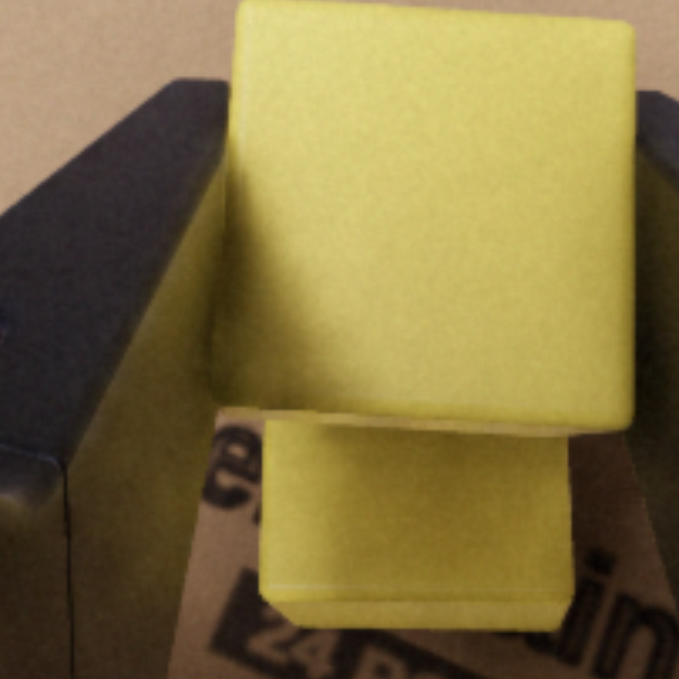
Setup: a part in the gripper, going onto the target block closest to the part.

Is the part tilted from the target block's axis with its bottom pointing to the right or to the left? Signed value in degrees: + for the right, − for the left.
-7.7
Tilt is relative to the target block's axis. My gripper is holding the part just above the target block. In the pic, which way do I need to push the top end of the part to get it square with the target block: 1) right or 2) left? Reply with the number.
2
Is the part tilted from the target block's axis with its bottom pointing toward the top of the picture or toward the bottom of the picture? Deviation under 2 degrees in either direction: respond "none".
up
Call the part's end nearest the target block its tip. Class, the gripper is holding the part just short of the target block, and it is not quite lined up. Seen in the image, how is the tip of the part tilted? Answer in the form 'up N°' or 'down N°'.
up 10.3°
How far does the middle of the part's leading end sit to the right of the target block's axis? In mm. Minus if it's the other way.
0
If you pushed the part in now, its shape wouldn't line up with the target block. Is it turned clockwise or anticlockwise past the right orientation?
It's turned clockwise past it.
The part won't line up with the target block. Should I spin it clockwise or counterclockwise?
Spin it 2.3° counterclockwise.
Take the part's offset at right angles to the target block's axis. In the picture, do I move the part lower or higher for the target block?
Move it lower in the picture.
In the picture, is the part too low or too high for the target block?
It's too high in the picture.
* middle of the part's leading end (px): (395, 256)
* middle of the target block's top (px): (413, 440)
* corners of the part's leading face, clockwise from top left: (241, 84), (564, 105), (558, 438), (217, 417)
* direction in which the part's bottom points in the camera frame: [-0.04, 0.26, 0.97]
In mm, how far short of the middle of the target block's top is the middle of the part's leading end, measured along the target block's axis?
Can't tell exactly from nearly end-on: roughly 5 to 20 mm. A look from the side would settle it.
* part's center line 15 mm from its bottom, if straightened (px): (384, 189)
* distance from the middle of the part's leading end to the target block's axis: 11 mm
